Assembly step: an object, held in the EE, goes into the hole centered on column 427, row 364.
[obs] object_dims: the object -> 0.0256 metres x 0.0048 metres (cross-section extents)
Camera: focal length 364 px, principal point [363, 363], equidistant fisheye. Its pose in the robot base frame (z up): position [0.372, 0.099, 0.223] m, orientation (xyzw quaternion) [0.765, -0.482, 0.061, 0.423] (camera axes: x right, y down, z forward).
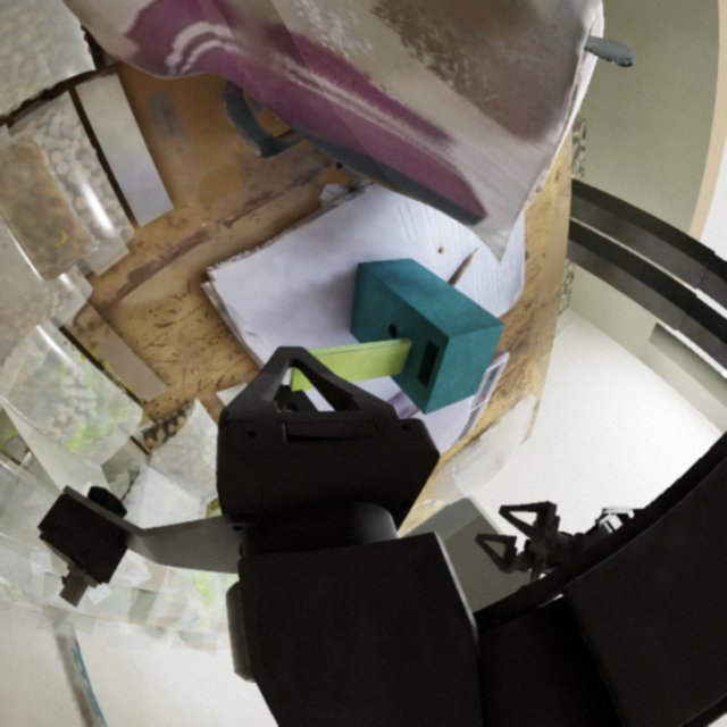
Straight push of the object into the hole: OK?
Not yet. Tilt the object's tail end 5° down in the image, pivoting on its leading end. Move the object 8.8 mm down in the image and 18.0 mm towards the camera. Then slide it straight in.
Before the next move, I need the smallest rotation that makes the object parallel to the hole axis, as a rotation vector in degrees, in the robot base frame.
[3, 1, 5]
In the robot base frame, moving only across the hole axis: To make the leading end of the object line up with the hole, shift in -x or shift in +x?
+x
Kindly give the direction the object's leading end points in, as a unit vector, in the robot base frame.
[0.41, -0.91, 0.05]
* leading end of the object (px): [404, 356]
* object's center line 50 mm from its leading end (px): [334, 366]
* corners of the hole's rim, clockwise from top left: [428, 338], [439, 348], [426, 388], [416, 378]
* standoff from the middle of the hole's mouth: 2.2 mm
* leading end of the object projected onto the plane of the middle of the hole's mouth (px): [407, 355]
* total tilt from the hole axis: 6°
